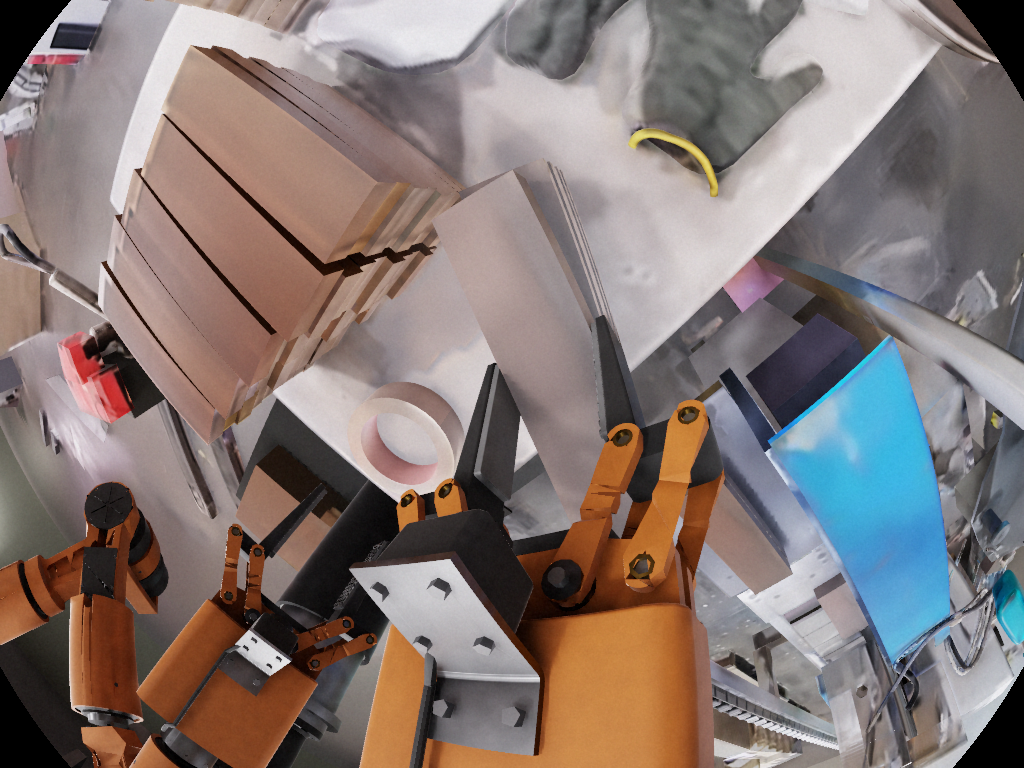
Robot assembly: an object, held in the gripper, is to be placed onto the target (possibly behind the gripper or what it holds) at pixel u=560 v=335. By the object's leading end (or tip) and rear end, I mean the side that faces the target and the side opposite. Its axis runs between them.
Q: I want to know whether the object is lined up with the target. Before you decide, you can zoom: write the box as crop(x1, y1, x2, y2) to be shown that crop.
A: crop(270, 130, 860, 720)
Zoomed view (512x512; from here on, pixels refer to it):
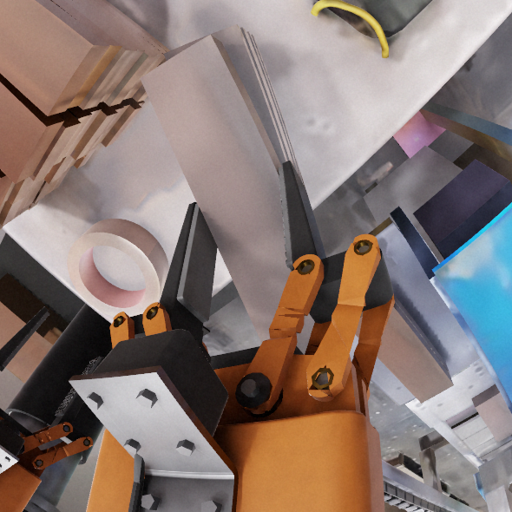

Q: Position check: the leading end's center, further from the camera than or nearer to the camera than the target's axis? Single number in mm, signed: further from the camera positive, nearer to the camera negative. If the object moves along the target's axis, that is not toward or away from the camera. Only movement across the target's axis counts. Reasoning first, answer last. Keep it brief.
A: Leading end at x=253, y=203, target at x=251, y=178
Gap along the axis ≈ 22.3 mm
Pushed straight on, it lands at x=256, y=189
Its miss has a component of 9.7 px further from the camera
Scale that way ≈ 1.57 px/mm
Offset = 9.7 / 1.57 = 6.2 mm
Answer: 6.2

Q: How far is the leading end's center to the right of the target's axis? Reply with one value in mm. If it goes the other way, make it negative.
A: 4.4

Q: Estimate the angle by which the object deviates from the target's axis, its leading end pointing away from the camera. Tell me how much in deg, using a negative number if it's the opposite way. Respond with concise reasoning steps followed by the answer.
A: Leading end at x=253, y=203
10 mm back along its center line: x=249, y=207
If it were straight, that would be at x=252, y=211
The difference has a component of 2.3 px nearer to the camera
At about 1.78 px/mm, that's 2.3 / 1.78 = 1.3 mm
Its rear end leans asin(1.3 / 10) = 7° that way, so its leading end points further from the camera
Answer: 7

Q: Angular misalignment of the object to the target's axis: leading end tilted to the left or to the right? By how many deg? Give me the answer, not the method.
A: 11° right

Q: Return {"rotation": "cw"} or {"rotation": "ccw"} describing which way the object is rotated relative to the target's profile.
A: {"rotation": "ccw"}

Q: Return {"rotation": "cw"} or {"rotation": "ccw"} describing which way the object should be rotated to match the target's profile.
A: {"rotation": "cw"}

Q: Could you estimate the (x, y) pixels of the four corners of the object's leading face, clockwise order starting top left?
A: x=155, y=81, x=221, y=42, x=345, y=327, x=276, y=345

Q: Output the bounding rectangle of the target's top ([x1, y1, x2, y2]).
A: [162, 23, 322, 301]

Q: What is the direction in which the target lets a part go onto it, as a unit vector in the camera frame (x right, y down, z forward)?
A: [0.20, -0.42, 0.89]

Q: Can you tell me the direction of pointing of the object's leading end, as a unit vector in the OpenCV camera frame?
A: [0.35, -0.25, 0.90]

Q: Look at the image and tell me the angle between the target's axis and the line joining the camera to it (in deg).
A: 19
